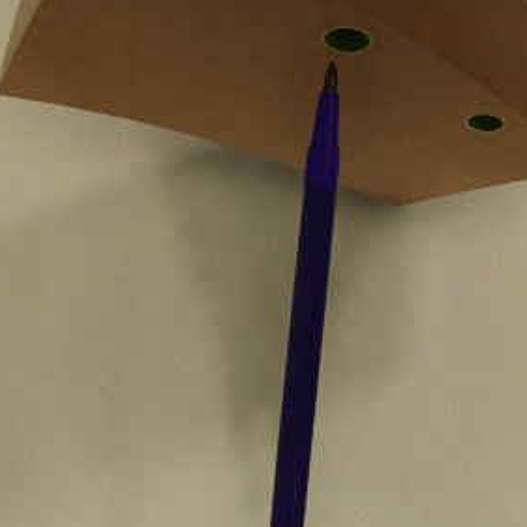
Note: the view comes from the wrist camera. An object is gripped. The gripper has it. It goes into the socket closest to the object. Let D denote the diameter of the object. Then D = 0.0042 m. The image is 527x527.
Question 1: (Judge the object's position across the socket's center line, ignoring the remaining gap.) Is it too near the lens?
No

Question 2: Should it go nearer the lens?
Yes

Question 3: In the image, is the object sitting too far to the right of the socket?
No
